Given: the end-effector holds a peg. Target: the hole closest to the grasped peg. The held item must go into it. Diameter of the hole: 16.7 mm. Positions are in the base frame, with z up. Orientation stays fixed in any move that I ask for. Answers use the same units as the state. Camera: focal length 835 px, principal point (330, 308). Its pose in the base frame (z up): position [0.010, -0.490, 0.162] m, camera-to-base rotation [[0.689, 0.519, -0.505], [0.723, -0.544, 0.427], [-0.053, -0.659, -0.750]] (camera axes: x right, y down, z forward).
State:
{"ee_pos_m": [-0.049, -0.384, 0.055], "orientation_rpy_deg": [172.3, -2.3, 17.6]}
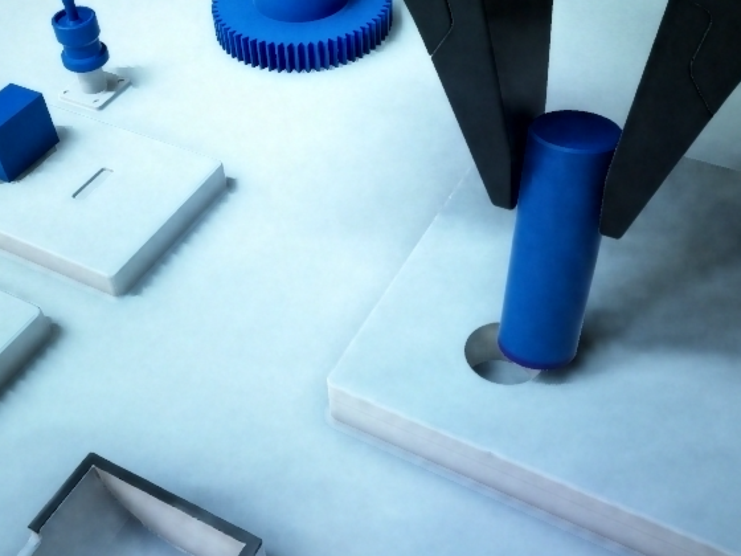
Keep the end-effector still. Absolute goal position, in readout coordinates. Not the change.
[-0.049, -0.384, 0.055]
